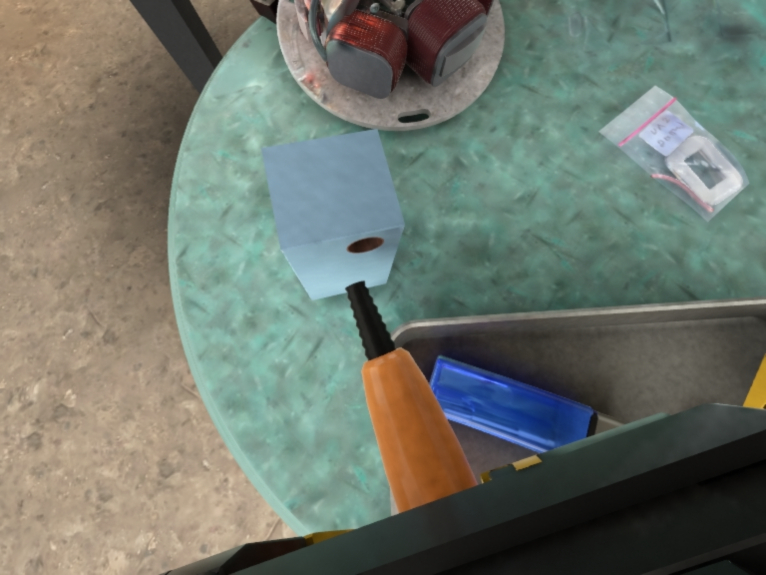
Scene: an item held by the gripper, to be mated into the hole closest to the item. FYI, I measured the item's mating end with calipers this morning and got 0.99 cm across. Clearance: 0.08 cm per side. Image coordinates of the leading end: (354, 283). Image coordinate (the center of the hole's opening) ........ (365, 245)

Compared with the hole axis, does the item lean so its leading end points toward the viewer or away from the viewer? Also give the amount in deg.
toward, 4°
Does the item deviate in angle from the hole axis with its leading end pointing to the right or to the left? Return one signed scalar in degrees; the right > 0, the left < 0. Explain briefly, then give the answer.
Leading end at (354, 283)
50 mm back along its center line: (416, 441)
If it were straight, that would be at (395, 452)
The difference has a component of 23.0 px to the right
At about 3.53 px/mm, that's 23.0 / 3.53 = 6.5 mm
Its back end leans asin(6.5 / 50) = 7° that way, so its leading end points to the left
So: -7
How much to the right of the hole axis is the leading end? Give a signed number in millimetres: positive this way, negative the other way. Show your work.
Leading end at (354, 283), hole at (365, 245)
Gap along the axis ≈ 12.2 mm
Pushed straight in, it lands at (345, 247)
Its miss has a component of 19.6 px to the left
Scale that way ≈ 3.1 px/mm
Offset = 19.6 / 3.1 = 6.3 mm
So: -6.3
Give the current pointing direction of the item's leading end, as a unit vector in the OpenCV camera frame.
[-0.37, -0.92, 0.15]
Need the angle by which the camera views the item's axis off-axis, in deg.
79°
